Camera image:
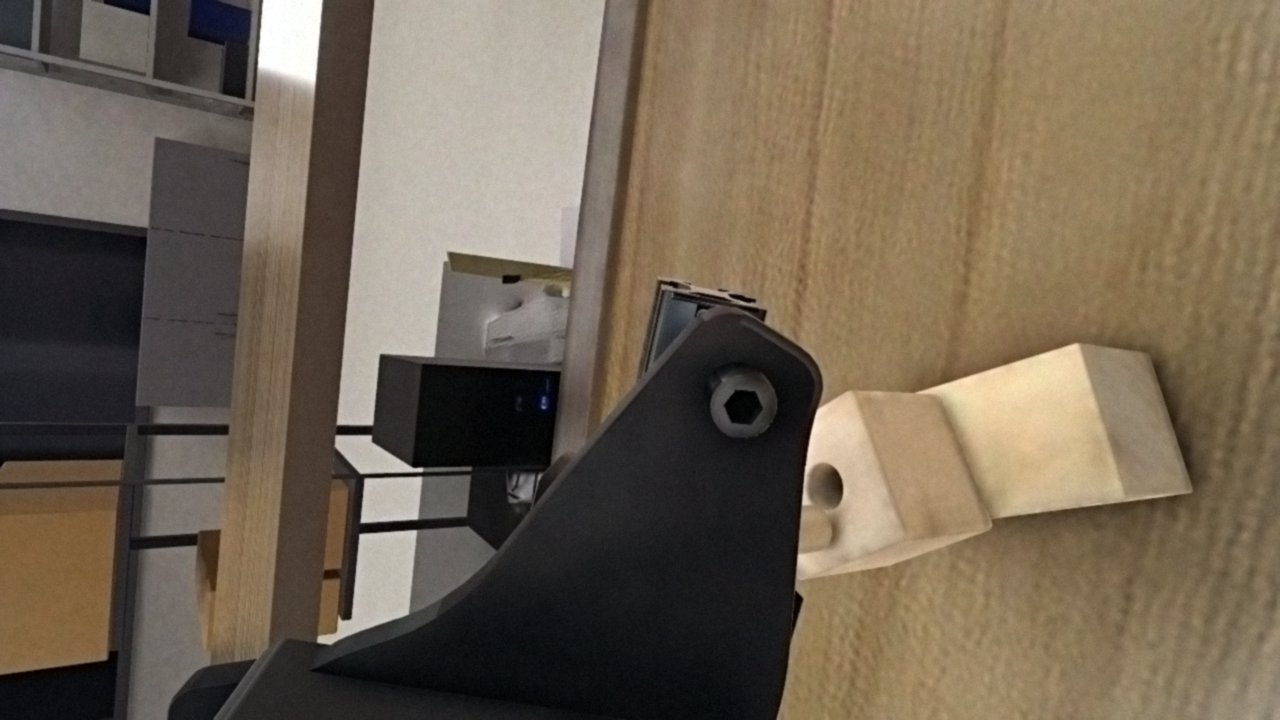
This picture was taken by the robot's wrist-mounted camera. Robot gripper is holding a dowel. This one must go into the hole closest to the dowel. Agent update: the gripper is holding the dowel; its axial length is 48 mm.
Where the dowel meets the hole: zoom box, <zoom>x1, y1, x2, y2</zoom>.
<zoom>680, 450, 890, 660</zoom>
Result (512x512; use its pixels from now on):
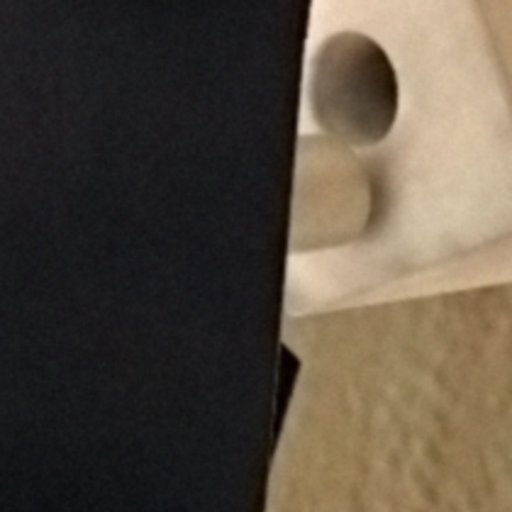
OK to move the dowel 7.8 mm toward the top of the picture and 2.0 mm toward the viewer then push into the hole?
Yes. It's already straight, so go ahead.
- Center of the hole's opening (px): [349, 90]
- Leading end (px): [329, 189]
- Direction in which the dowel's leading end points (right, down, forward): [0.83, 0.04, 0.56]
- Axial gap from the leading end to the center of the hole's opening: 1.6 mm
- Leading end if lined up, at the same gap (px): [335, 91]
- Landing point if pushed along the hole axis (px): [343, 188]
